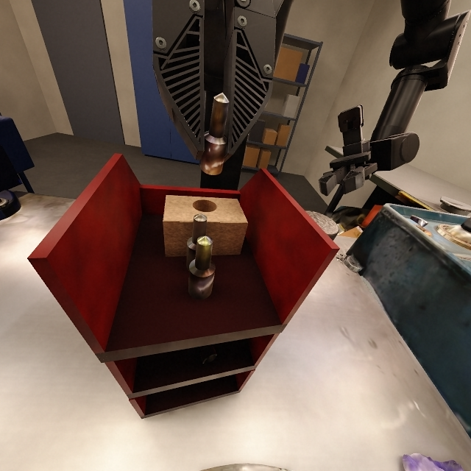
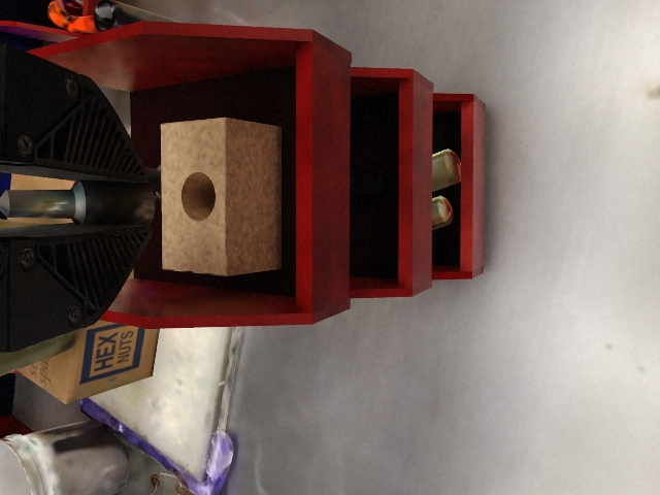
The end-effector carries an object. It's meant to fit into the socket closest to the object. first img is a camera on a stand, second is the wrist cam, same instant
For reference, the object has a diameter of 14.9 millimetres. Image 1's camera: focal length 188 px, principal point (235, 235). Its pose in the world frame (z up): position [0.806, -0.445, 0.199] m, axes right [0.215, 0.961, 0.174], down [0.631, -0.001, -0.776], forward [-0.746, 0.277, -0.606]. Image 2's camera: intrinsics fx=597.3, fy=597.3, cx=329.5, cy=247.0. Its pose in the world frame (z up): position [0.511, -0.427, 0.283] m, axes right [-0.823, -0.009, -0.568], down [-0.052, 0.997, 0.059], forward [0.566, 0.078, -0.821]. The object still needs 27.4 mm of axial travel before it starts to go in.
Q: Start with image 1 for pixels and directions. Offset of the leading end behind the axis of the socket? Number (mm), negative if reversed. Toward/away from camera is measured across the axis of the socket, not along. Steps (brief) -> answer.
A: Image 1: leading end at (211, 168), socket at (204, 205)
Image 2: leading end at (145, 204), socket at (198, 196)
Let g be the gap along the axis, d the offset away from image 1's camera, and s the offset to the right in image 1
s ≈ 2.1 mm
In image 1 it looks 26.2 mm out along the axis: 0.87 g + 0.5 d = 26.2
In image 2 it looks 17.1 mm out along the axis: 0.73 g - 0.67 d + 0.09 s = 17.1
Solving: g = 27.4 mm, d = 4.7 mm
Answer: +4.7
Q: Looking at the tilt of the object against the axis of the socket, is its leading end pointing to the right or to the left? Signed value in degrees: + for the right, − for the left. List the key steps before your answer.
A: Leading end at (211, 168)
30 mm back along its center line: (218, 122)
If it were straight, that would be at (216, 117)
The difference has a component of 2.2 px to the right
At about 1.75 px/mm, that's 2.2 / 1.75 = 1.3 mm
Its rear end leans asin(1.3 / 30) = 2° that way, so its leading end points to the left
Answer: -2
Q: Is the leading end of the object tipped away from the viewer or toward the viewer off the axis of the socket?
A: away
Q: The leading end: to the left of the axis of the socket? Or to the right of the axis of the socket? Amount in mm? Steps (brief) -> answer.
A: Leading end at (211, 168), socket at (204, 205)
Gap along the axis ≈ 27.4 mm
Pushed straight in, it lands at (207, 202)
Its miss has a component of 2.8 px to the right
Scale that way ≈ 1.32 px/mm
Offset = 2.8 / 1.32 = 2.1 mm
Answer: right, 2.1 mm
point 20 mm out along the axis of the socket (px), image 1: (207, 180)
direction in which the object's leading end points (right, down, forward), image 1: [-0.23, 0.57, 0.79]
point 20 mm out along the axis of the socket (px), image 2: (155, 196)
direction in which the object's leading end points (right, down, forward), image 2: [0.78, -0.04, 0.63]
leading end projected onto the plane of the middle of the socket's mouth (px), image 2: (206, 204)
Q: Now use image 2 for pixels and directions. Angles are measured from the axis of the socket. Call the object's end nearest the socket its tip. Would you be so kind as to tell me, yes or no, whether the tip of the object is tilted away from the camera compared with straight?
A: No
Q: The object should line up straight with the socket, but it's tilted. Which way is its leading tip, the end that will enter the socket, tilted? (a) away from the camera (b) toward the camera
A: b
